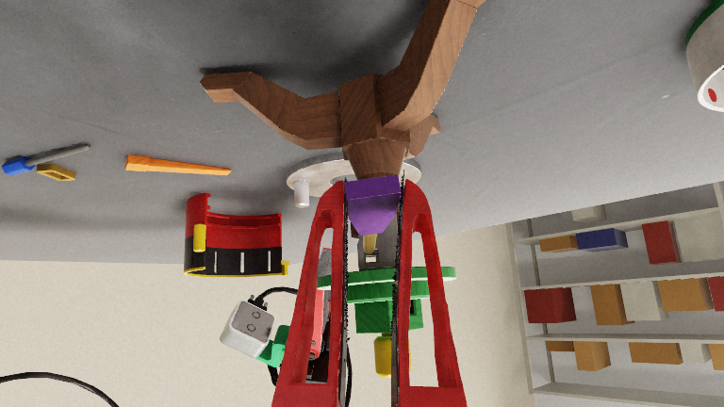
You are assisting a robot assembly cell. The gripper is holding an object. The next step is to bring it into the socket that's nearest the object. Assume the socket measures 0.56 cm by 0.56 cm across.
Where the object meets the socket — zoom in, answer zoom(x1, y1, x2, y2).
zoom(310, 190, 410, 290)
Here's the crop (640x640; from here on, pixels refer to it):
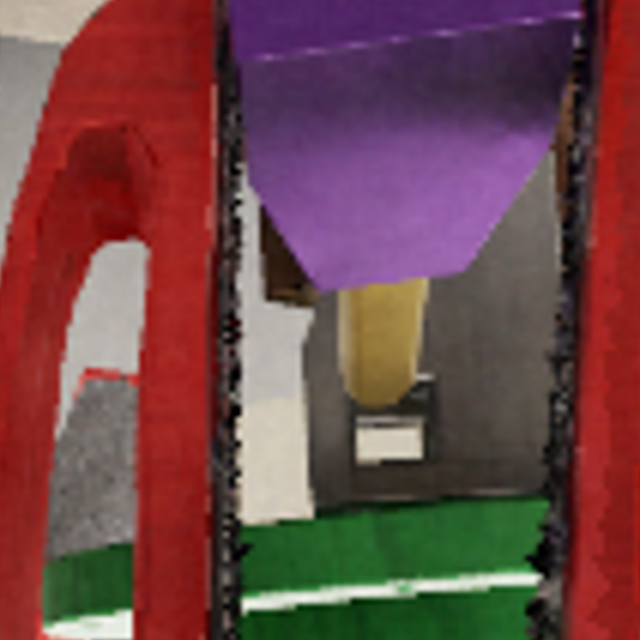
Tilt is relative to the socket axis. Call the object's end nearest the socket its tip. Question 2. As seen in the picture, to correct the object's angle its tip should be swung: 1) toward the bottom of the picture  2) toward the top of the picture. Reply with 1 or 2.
2
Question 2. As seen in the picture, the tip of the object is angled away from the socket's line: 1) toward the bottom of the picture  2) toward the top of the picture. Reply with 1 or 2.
1
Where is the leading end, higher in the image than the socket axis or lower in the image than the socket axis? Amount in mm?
2 mm higher
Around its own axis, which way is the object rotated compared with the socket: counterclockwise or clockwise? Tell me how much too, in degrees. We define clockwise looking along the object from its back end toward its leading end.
5° counterclockwise
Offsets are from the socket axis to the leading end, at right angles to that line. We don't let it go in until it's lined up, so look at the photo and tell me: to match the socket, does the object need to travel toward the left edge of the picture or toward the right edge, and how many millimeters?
Toward the right edge, 1 mm
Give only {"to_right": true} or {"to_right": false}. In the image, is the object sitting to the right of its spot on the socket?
{"to_right": false}
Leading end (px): (375, 374)
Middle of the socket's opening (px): (393, 420)
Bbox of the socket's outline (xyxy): [351, 379, 435, 462]
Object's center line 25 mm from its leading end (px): (381, 277)
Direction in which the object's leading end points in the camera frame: [0.00, 0.34, 0.94]
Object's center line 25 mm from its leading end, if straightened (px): (380, 321)
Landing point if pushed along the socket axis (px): (374, 392)
